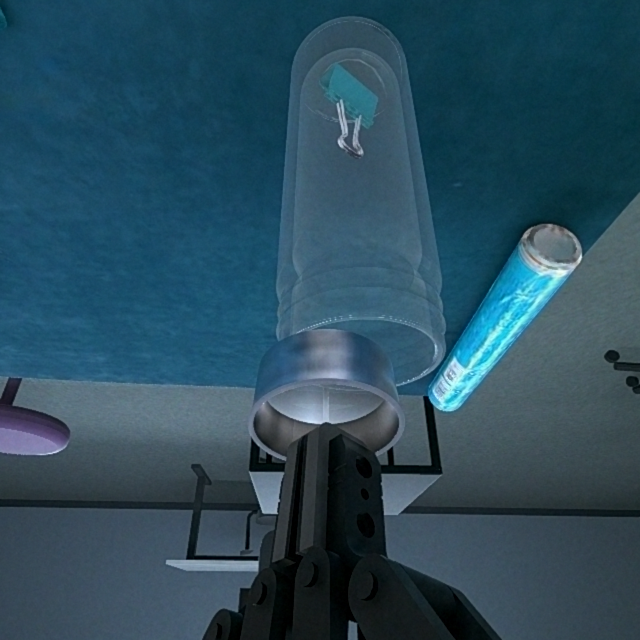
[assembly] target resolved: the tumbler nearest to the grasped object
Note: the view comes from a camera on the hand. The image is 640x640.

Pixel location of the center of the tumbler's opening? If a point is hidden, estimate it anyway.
(361, 359)
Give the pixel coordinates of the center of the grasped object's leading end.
(325, 375)
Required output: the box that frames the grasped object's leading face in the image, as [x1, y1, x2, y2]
[258, 328, 392, 413]
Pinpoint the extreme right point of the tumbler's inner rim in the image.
(435, 357)
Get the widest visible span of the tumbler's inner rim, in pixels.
148 px
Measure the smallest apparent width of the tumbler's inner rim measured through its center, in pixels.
67 px
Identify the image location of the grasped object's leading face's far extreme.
(328, 413)
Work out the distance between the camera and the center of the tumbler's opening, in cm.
17.2 cm
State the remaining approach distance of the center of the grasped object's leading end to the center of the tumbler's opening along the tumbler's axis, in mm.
8 mm
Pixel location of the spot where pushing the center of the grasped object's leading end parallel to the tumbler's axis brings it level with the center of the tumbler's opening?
(325, 354)
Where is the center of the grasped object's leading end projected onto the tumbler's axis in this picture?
(361, 379)
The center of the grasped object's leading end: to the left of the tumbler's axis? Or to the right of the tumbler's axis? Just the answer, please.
Left
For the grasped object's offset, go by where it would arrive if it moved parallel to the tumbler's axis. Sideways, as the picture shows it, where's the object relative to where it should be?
Too far left
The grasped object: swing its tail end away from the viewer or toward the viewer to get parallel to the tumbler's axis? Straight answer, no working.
Away
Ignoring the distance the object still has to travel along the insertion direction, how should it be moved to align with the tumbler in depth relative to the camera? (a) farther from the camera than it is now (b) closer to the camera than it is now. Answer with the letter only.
a
